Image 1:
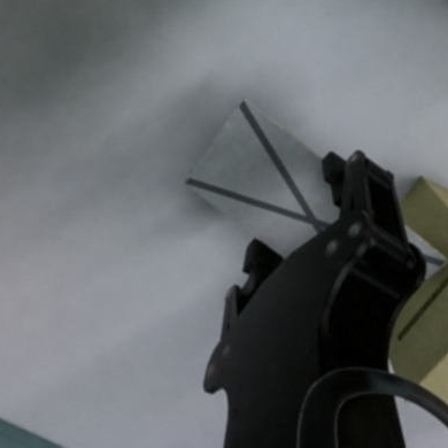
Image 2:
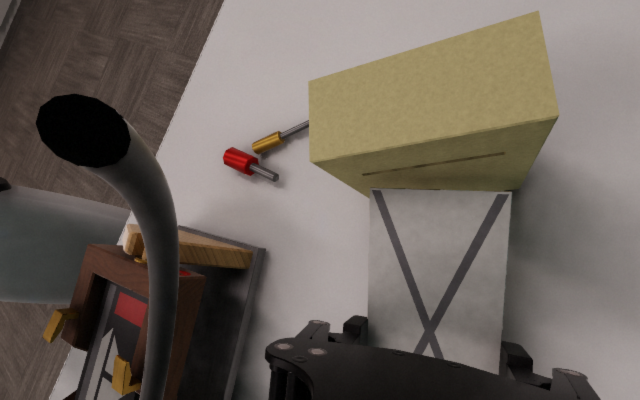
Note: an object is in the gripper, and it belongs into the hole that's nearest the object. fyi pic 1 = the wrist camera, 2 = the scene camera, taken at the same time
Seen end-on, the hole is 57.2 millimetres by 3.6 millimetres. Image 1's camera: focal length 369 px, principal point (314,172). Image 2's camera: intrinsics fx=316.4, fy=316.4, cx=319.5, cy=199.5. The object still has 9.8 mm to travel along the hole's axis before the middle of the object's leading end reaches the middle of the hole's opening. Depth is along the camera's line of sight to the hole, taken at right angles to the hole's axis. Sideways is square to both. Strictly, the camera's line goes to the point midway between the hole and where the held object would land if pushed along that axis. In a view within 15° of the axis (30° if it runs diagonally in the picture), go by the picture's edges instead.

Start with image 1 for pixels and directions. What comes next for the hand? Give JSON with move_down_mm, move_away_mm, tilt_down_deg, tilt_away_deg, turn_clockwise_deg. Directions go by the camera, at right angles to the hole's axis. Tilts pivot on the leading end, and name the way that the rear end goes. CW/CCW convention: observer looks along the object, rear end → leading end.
{"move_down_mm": 1.0, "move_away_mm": -4.8, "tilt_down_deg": 17, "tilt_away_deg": -9, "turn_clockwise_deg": -5}
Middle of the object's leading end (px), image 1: (409,293)
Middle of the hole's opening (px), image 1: (429,302)
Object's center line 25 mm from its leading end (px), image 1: (372,265)
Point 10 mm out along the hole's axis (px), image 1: (414,297)
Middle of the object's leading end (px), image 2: (435,189)
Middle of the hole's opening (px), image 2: (427,165)
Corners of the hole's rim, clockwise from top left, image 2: (361,173), (506,151), (505,154), (363,175)
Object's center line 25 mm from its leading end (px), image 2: (433,247)
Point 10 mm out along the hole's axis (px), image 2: (429,188)
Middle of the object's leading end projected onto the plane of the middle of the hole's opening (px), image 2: (433,167)
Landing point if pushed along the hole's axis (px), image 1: (423,298)
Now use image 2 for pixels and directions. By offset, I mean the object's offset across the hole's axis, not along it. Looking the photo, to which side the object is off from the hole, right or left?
Right
